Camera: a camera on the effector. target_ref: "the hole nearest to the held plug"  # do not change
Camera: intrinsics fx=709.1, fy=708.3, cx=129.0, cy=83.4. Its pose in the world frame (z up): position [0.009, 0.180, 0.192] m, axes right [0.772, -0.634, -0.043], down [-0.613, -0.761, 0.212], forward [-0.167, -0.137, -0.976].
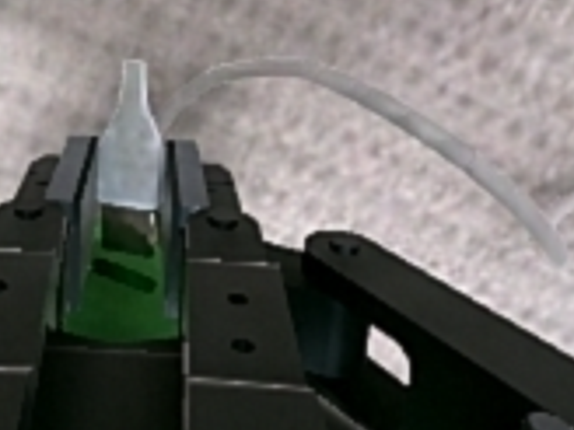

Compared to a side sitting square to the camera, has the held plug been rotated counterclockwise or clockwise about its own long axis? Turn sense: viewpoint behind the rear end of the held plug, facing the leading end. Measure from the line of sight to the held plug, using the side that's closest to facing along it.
Clockwise
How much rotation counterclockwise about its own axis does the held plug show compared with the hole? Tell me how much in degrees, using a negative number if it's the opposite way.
-5
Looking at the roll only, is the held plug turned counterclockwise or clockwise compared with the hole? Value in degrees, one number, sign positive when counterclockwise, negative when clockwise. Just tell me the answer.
-5
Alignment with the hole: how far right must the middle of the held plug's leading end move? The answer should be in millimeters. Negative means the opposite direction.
0.3
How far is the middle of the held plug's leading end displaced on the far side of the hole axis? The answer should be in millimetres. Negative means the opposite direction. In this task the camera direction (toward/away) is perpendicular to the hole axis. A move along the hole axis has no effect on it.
1.9
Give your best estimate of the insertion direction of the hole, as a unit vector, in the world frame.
[-0.82, -0.58, 0.00]
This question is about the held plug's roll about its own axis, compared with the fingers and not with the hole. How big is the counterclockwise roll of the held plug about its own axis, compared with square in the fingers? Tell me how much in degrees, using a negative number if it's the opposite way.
-18
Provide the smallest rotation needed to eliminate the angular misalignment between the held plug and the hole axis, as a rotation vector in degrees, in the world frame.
[0, 0, -14]
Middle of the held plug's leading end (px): (128, 251)
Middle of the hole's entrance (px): (122, 274)
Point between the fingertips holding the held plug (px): (130, 191)
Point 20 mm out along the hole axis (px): (146, 195)
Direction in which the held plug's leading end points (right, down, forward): [-0.03, 0.98, 0.20]
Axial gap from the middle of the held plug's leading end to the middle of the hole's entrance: 5.0 mm
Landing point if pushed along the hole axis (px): (122, 270)
